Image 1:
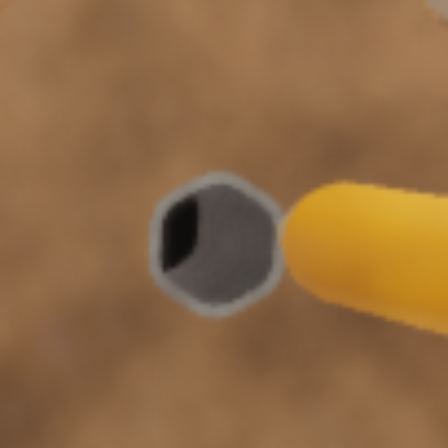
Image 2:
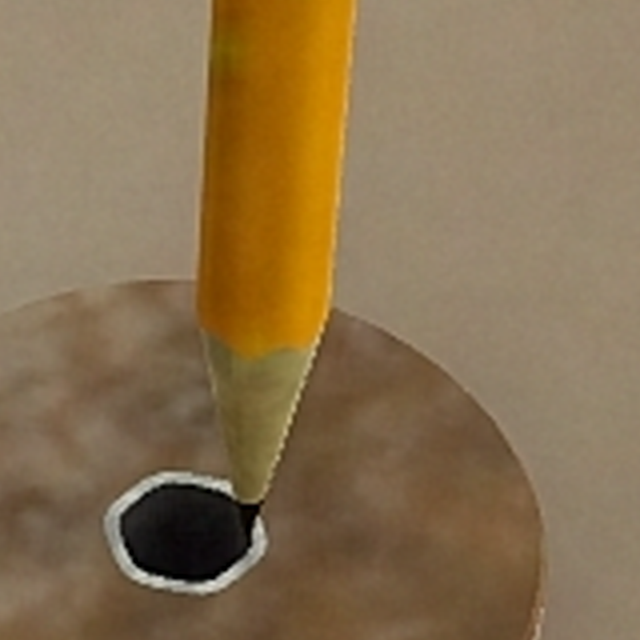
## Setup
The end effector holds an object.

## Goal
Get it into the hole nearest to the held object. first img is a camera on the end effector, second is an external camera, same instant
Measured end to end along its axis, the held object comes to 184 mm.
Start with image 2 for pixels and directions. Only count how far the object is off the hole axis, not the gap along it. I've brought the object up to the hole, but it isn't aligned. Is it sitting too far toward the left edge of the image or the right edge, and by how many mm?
The right edge, 3.6 mm
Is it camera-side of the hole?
Yes.
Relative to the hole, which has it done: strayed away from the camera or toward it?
toward
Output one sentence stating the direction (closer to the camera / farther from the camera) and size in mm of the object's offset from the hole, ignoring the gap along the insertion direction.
The object is 1.4 mm closer to the camera.
